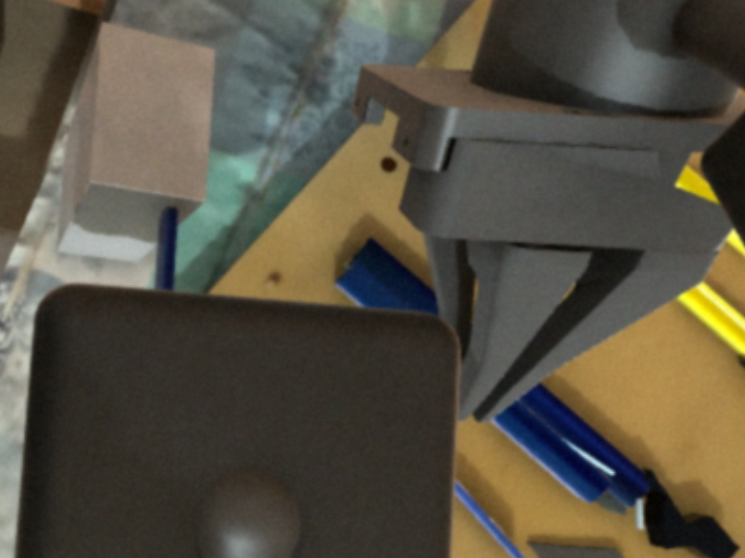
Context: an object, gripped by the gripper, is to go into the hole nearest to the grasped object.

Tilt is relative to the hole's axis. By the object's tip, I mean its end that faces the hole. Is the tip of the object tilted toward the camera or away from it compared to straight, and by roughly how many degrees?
Away from the camera, 9°

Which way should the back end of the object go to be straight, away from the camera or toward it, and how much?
Away from the camera, 9 degrees.

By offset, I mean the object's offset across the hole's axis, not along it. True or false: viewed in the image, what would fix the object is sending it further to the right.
True

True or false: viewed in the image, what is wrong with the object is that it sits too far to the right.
False

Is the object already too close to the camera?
Yes

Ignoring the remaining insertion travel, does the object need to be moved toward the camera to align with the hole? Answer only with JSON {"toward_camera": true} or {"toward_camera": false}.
{"toward_camera": false}

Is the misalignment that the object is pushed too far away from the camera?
No
